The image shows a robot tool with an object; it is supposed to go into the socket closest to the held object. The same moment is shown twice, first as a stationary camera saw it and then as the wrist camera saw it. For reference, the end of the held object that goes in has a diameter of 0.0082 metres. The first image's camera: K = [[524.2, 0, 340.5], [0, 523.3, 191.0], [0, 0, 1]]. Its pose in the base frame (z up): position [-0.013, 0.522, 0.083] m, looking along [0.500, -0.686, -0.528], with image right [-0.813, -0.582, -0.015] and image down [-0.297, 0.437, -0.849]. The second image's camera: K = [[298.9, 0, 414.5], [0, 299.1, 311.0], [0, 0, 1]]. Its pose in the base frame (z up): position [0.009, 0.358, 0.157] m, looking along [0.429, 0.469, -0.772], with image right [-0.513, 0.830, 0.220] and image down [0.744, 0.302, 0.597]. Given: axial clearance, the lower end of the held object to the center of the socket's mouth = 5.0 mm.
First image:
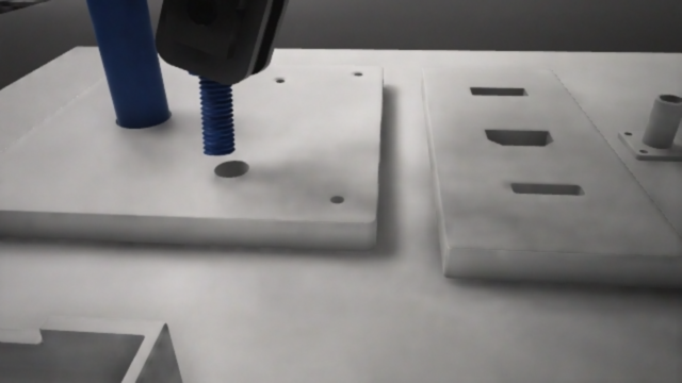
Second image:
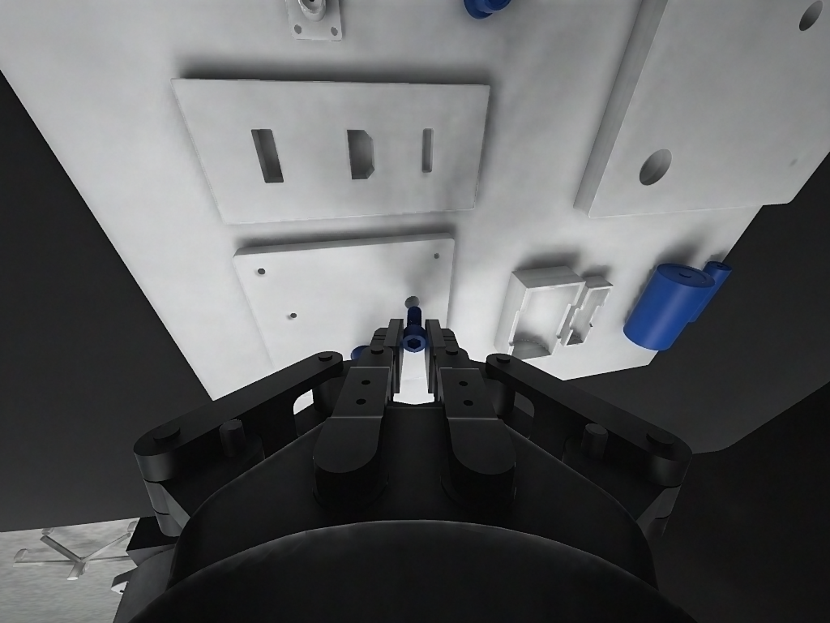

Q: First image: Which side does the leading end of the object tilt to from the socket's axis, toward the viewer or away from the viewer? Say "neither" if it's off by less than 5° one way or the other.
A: toward
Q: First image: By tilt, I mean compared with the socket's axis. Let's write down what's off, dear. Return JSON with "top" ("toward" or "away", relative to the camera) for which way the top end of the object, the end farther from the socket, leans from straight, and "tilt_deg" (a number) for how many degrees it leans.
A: {"top": "away", "tilt_deg": 12}
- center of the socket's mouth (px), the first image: [231, 168]
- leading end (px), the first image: [219, 152]
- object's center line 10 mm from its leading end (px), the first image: [217, 114]
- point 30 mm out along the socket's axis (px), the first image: [216, 59]
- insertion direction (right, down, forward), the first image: [0.01, 0.85, 0.53]
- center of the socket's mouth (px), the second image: [412, 302]
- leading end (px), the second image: [414, 311]
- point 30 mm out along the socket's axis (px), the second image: [424, 335]
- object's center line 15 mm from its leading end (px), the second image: [414, 327]
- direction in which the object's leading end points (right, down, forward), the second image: [0.00, -0.60, 0.80]
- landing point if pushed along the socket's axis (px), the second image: [412, 306]
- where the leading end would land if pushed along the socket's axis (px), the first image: [222, 168]
